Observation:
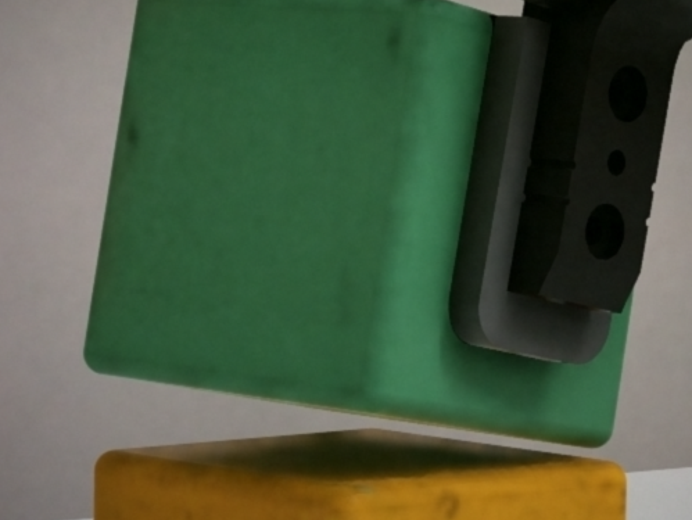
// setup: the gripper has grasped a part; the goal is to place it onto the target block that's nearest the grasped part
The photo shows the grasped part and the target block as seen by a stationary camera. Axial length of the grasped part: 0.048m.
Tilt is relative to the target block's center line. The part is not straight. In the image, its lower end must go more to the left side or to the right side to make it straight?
right

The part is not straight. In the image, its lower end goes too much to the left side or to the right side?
left

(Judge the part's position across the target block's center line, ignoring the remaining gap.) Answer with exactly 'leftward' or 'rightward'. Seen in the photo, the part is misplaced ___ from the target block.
leftward

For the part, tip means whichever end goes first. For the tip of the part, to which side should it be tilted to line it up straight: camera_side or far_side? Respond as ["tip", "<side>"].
["tip", "far_side"]
